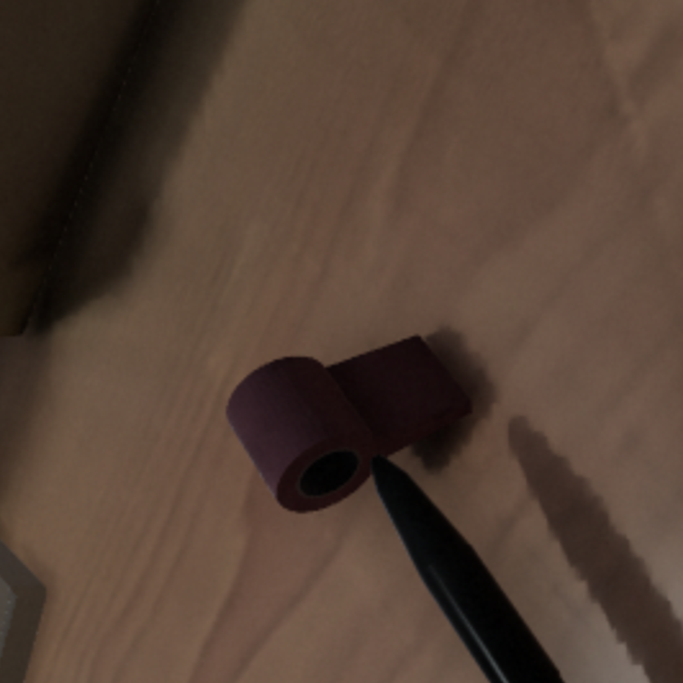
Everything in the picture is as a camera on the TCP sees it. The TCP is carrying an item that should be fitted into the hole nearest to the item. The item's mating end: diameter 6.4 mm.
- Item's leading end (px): (375, 457)
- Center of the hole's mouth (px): (329, 473)
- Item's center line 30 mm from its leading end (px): (487, 621)
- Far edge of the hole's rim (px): (339, 487)
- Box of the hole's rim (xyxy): [299, 450, 358, 496]
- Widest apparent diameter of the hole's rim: 65 px
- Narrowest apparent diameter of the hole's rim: 35 px
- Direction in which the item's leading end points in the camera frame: [-0.58, -0.73, 0.37]
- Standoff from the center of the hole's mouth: 5 mm
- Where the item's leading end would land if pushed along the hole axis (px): (359, 435)

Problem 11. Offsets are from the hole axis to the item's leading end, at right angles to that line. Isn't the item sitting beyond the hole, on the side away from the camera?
No

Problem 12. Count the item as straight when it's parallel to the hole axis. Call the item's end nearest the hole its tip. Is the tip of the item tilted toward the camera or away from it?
toward
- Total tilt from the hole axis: 5°
